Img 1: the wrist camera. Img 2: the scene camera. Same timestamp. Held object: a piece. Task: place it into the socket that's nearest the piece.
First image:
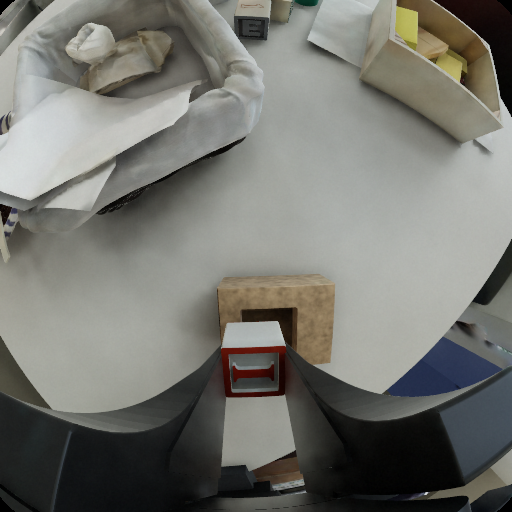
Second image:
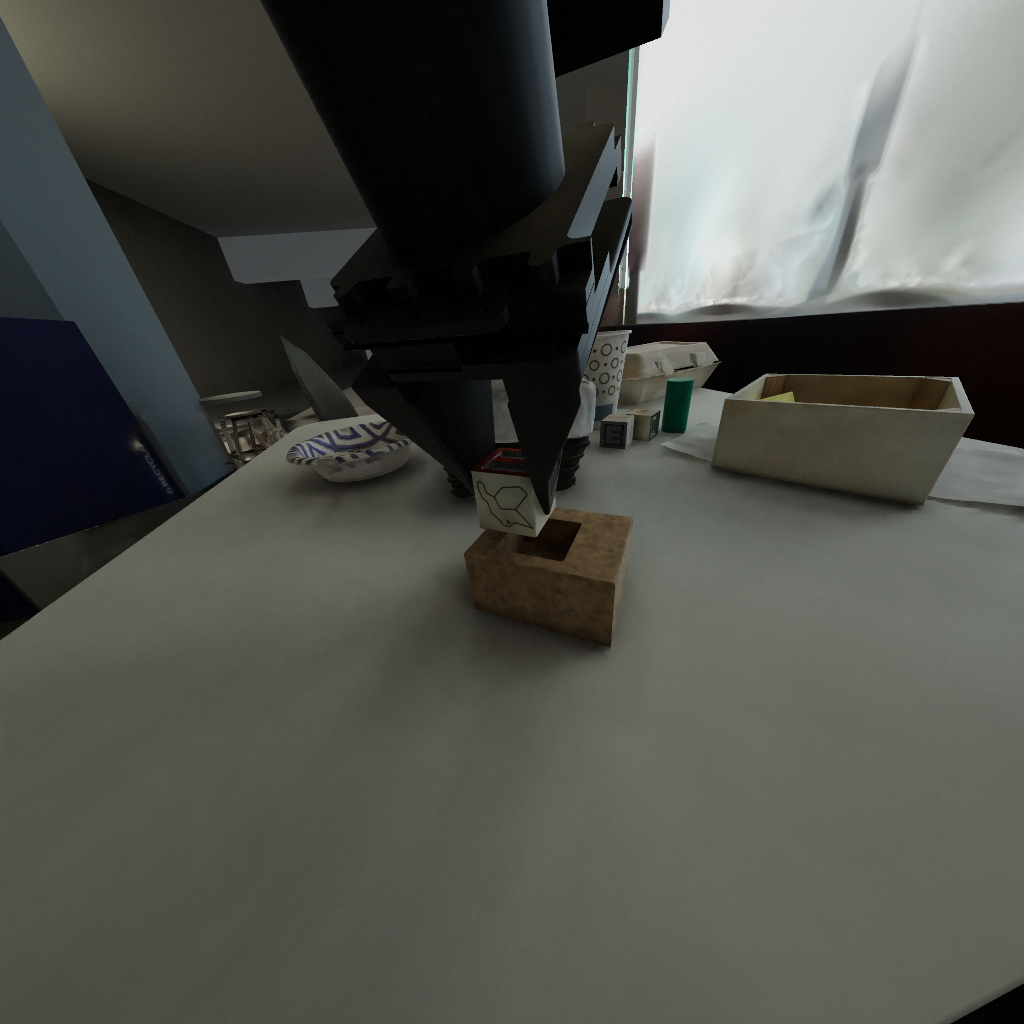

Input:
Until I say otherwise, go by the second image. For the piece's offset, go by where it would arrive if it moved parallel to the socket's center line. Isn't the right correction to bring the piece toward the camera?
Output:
Yes
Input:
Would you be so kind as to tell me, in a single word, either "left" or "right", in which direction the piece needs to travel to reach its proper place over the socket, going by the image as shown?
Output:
right
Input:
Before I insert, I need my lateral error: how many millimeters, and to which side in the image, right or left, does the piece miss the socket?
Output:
10.0 mm, left
